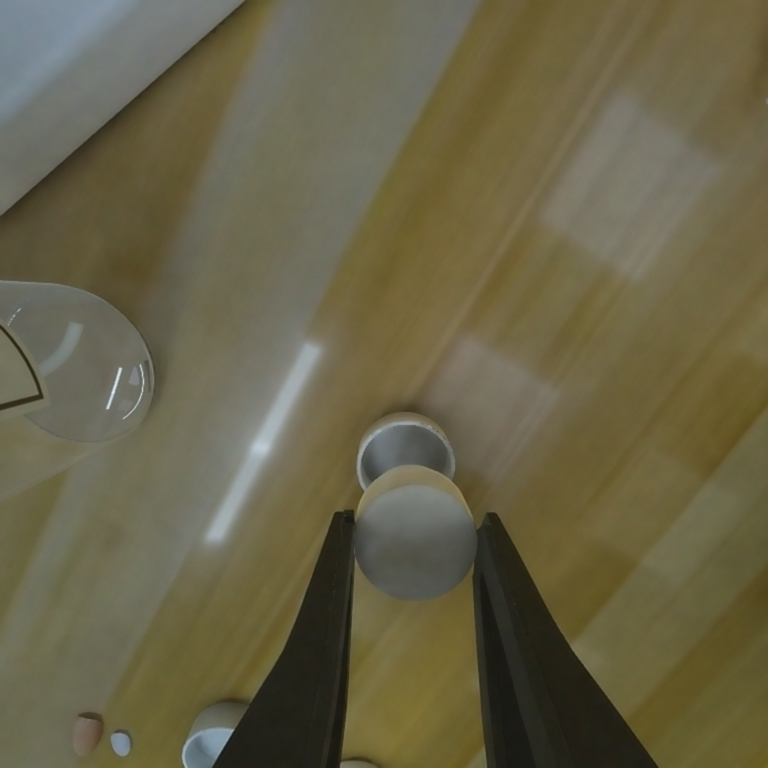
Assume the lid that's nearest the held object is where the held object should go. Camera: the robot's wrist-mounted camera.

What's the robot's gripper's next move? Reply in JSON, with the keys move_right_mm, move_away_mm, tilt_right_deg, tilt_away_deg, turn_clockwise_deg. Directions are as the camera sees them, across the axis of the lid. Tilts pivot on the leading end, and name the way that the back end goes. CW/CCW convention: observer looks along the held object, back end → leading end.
{"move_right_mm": 0.2, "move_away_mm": -10.0, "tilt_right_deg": 0, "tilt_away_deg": 7, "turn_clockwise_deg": 0}
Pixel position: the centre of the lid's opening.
(405, 467)
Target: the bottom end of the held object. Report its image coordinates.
(410, 507)
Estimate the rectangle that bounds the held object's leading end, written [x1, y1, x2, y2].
[366, 464, 454, 548]
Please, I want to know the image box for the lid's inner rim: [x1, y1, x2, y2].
[360, 424, 451, 508]
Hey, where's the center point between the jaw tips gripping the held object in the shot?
(414, 525)
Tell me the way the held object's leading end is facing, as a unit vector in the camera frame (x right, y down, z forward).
[0.01, -0.12, 0.99]
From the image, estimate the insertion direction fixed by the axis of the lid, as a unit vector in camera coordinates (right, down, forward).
[-0.01, -0.24, 0.97]
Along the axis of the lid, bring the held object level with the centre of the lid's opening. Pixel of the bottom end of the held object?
(408, 494)
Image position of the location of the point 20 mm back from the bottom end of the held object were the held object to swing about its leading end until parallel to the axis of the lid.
(415, 545)
